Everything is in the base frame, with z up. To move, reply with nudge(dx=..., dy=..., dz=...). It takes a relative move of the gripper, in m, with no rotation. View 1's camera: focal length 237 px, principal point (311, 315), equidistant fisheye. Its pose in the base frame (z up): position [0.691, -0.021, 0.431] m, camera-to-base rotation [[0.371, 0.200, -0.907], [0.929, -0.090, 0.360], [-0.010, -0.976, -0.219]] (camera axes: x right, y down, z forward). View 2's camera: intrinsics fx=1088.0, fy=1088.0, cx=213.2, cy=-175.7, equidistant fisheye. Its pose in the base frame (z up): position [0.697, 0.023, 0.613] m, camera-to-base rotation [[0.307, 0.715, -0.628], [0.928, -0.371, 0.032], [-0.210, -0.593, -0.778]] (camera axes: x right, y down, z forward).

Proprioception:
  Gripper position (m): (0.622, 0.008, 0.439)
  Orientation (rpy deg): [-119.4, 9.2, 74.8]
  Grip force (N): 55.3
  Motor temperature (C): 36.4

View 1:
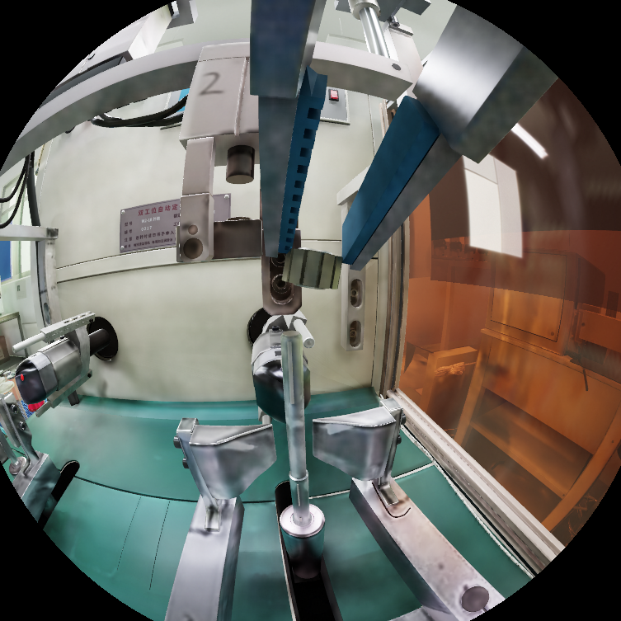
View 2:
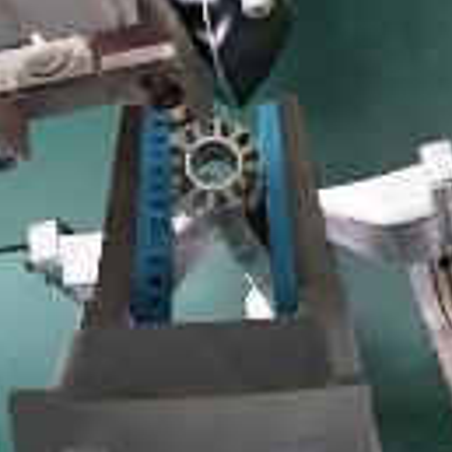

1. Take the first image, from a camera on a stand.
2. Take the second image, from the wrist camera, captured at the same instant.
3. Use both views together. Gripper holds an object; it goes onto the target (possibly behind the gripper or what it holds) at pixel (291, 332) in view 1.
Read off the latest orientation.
[-119.4, 9.2, 74.8]
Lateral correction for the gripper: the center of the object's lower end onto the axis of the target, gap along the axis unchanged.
nudge(dx=-0.006, dy=-0.005, dz=0.000)
